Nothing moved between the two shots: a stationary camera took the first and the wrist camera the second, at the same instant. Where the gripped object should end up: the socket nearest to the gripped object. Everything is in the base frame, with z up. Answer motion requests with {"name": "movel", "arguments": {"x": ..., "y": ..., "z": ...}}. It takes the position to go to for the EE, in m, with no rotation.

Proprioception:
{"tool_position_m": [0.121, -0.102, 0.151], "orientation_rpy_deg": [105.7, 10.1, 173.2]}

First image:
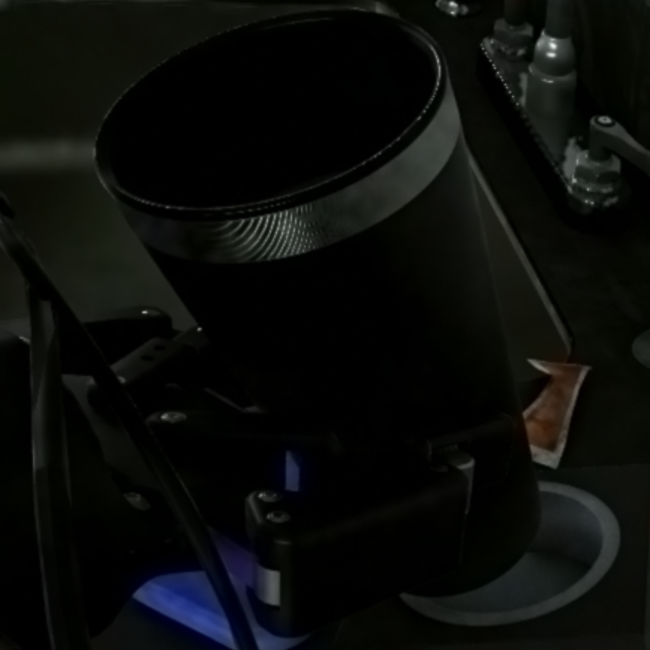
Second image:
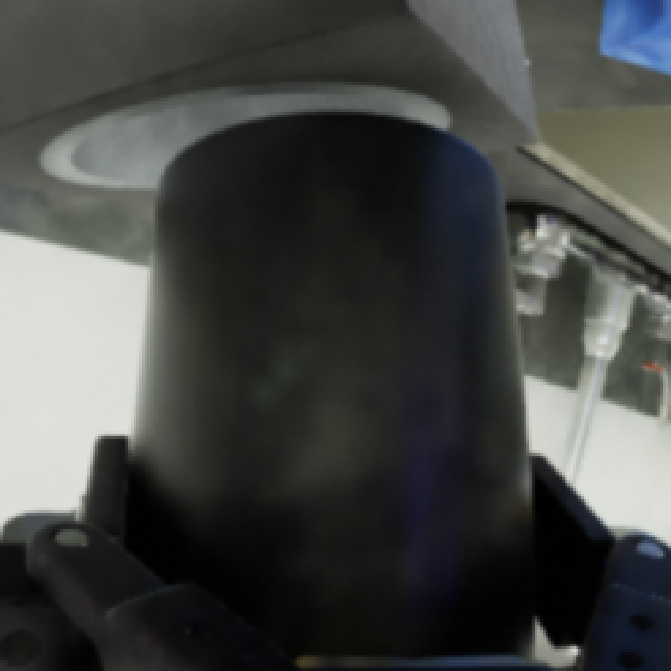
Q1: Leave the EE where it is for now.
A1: {"name": "movel", "arguments": {"x": 0.121, "y": -0.102, "z": 0.151}}
